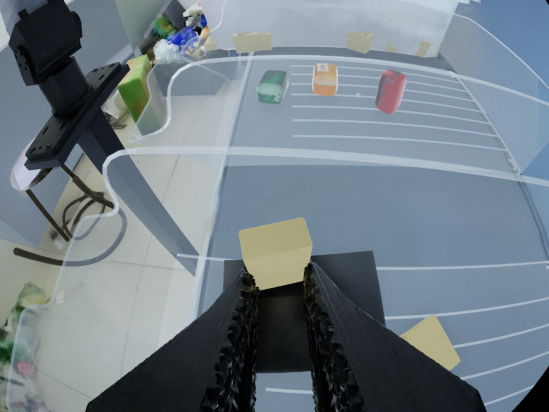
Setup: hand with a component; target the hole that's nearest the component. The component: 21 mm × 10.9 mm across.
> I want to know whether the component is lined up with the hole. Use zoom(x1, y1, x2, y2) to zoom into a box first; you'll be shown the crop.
zoom(210, 200, 340, 330)
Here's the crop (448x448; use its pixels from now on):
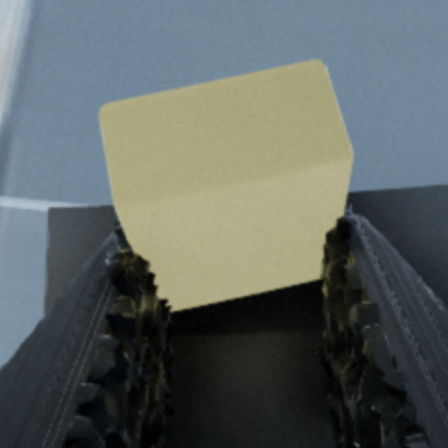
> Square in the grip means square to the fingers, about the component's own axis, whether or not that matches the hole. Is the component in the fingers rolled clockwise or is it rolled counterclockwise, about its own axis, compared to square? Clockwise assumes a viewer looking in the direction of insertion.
Counterclockwise
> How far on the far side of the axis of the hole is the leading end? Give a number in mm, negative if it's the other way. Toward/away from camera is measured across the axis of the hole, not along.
2
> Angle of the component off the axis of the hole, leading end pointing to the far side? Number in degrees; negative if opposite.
-1
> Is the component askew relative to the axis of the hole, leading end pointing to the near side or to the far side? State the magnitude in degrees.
Near side, 1°
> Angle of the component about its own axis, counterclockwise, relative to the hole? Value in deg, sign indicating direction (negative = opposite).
10
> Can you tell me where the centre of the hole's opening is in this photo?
[246, 281]
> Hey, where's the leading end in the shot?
[236, 255]
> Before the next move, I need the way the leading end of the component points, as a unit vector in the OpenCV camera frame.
[0.05, 0.56, 0.83]
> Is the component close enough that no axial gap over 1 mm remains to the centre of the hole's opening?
No
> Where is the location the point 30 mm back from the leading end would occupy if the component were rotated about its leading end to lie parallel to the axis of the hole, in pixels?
[218, 145]
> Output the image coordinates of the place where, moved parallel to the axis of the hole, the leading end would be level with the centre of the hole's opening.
[238, 267]
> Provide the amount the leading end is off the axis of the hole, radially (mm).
2 mm
